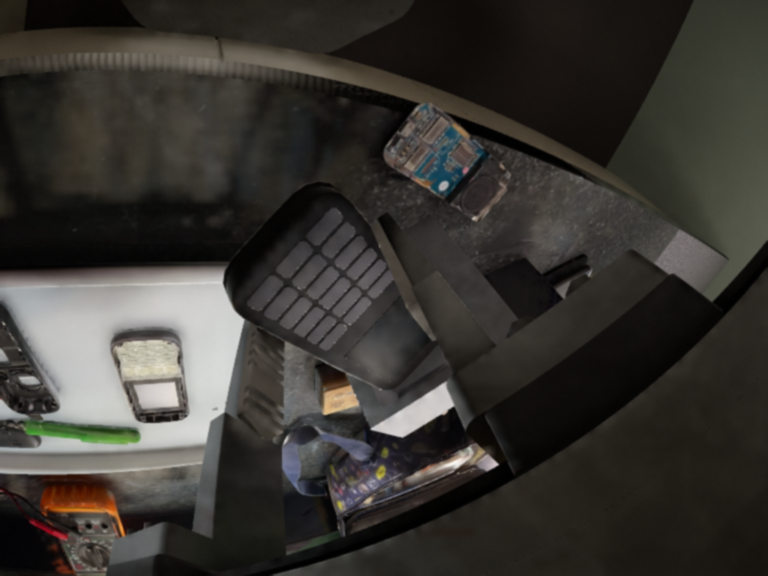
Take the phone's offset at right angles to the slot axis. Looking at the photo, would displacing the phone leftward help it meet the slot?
Yes
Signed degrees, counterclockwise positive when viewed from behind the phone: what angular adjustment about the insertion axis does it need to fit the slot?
-13.4
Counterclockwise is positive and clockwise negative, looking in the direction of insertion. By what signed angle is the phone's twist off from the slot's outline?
+13.4°
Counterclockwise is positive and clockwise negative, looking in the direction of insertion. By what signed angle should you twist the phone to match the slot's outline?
-13.4°
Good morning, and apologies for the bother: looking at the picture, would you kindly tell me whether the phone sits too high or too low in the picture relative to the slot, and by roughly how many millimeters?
Too high, by 7 mm
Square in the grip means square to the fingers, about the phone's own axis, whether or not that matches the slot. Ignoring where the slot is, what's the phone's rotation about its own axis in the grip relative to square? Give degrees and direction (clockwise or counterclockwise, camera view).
15.7° counterclockwise
